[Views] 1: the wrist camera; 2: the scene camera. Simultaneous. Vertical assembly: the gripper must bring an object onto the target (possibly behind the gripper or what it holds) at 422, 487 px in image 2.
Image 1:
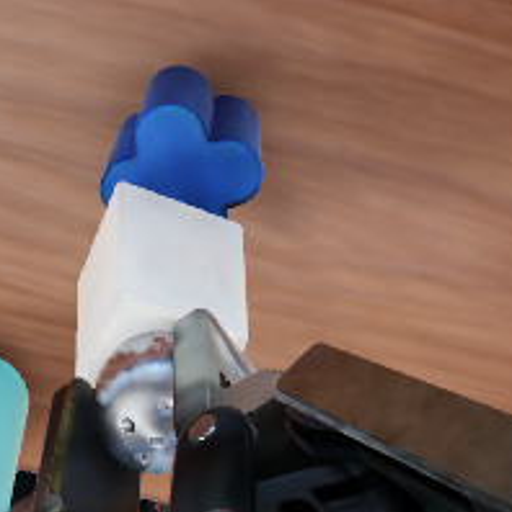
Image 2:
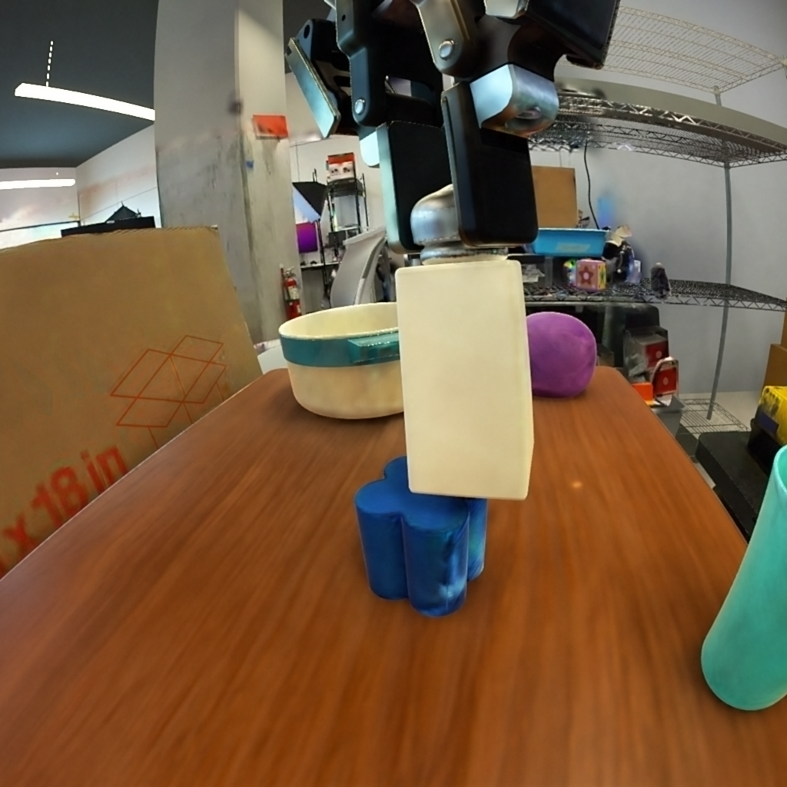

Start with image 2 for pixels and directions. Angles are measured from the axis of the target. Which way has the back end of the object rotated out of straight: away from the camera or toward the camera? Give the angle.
Away from the camera, 4°
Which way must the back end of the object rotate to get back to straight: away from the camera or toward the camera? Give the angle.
Toward the camera, 4°
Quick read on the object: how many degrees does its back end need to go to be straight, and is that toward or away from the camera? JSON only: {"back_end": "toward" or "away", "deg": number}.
{"back_end": "toward", "deg": 4}
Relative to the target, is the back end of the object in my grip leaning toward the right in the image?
No
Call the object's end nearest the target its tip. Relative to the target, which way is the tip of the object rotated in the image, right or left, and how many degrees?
Right, 2 degrees
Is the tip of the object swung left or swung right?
It's swung right.
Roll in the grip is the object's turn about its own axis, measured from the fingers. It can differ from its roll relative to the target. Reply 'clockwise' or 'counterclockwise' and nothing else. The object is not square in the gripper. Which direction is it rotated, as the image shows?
counterclockwise
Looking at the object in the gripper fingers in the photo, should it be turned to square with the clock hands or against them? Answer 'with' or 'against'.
with
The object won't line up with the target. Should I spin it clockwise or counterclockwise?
Spin it 11° clockwise.
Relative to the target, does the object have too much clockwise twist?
No.
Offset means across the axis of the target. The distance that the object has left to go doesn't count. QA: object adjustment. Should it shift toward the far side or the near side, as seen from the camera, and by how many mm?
Far side, 3.0 mm
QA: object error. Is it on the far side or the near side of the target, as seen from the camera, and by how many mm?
Near side, 3.0 mm
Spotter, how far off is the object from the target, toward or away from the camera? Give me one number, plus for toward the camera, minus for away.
+3.0 mm
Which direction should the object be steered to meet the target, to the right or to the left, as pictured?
It should be steered to the left.
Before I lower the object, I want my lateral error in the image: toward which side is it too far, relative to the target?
The right.
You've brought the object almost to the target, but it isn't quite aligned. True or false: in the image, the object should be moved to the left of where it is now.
True
